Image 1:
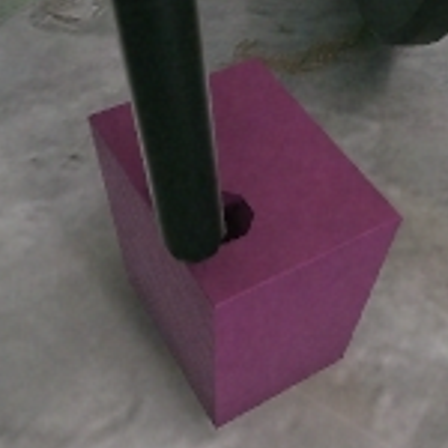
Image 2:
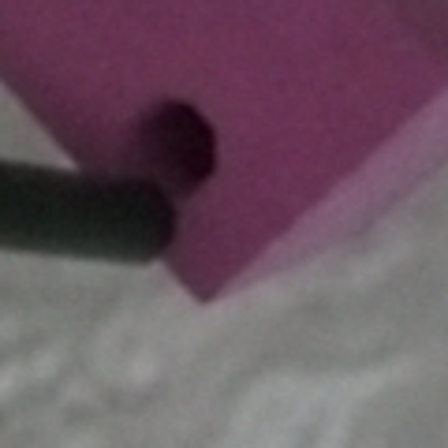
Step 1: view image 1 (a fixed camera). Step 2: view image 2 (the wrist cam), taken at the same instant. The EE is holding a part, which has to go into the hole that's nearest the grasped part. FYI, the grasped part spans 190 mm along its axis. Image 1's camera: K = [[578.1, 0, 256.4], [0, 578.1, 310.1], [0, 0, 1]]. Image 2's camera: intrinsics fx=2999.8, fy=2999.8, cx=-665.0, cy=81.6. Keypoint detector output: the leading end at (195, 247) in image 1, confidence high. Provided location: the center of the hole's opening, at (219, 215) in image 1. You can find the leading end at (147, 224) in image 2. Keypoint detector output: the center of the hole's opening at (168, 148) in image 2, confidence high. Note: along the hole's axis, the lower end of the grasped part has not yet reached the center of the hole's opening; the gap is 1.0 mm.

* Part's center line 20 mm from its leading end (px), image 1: (172, 109)
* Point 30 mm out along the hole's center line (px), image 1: (220, 18)
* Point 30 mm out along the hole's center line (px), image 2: (37, 191)
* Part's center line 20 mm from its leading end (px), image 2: (32, 209)
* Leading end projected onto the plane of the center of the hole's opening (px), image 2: (151, 222)
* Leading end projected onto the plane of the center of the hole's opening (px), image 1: (195, 252)
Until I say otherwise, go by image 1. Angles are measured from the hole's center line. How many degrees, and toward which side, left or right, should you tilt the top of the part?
5 degrees, right
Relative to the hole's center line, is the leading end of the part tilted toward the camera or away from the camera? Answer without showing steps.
Toward
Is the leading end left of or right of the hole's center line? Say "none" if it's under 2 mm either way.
Left
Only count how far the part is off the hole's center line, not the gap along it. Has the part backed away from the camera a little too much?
No
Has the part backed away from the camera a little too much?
No
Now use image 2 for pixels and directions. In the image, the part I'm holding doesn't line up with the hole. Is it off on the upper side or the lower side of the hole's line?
lower
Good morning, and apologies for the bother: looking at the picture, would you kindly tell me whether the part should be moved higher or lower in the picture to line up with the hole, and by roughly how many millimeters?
Higher, by 5.9 mm
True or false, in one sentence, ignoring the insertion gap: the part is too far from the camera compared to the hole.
True, it is too far from the camera.
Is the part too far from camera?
Yes
